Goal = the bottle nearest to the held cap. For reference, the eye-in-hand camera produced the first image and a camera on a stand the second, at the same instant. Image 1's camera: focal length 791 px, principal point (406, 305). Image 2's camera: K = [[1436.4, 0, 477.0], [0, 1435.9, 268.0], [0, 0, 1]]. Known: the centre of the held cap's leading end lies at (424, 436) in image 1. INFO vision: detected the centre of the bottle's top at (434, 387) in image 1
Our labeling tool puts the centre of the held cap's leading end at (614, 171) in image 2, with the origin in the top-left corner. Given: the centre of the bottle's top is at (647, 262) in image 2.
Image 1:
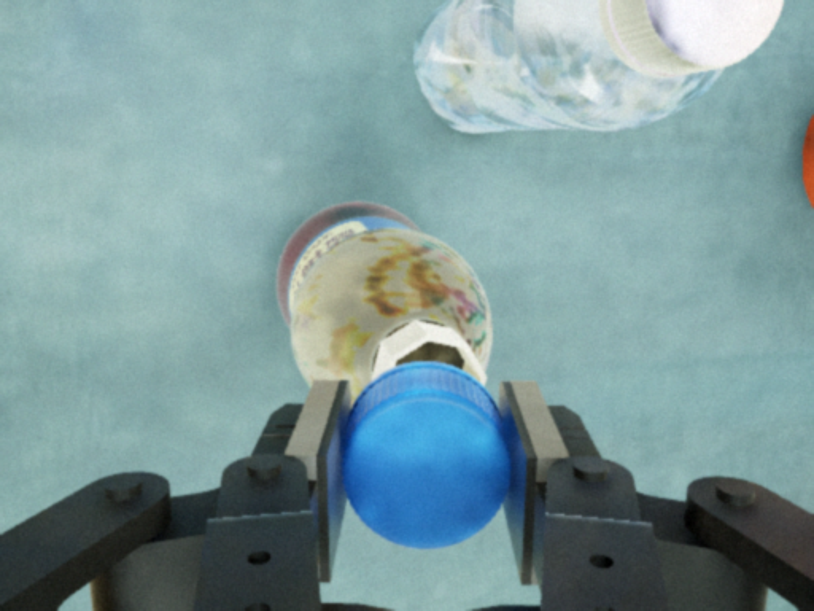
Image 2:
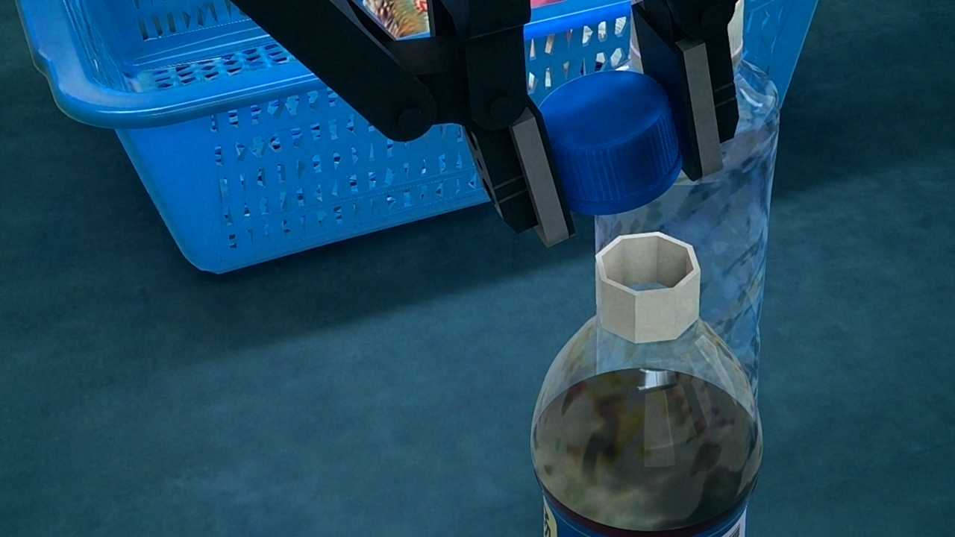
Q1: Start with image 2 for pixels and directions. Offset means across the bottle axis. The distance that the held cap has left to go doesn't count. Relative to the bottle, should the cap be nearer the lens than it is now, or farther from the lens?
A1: Farther
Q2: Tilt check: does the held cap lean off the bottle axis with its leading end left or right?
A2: right
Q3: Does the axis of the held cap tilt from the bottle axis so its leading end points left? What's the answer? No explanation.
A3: no
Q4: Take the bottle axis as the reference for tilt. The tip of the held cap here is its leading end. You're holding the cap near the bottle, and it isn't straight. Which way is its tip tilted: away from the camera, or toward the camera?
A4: away
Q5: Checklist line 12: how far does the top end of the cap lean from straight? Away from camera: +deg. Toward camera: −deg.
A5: -4°
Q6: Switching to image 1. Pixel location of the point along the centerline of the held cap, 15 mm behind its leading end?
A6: (426, 467)
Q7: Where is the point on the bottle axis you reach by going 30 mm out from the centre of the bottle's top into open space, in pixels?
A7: (468, 433)
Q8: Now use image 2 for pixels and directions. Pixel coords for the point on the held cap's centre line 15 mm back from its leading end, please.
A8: (601, 118)
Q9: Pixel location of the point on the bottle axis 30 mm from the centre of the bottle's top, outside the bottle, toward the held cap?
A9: (648, 157)
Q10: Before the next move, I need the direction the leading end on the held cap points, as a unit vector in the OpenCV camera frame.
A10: [0.25, 0.73, 0.63]
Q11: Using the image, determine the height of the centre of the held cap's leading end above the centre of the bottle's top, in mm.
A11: 28.8 mm
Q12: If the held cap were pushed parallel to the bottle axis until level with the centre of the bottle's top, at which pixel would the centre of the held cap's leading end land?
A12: (615, 272)
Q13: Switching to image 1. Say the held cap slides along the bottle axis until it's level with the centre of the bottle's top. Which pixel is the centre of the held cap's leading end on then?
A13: (398, 391)
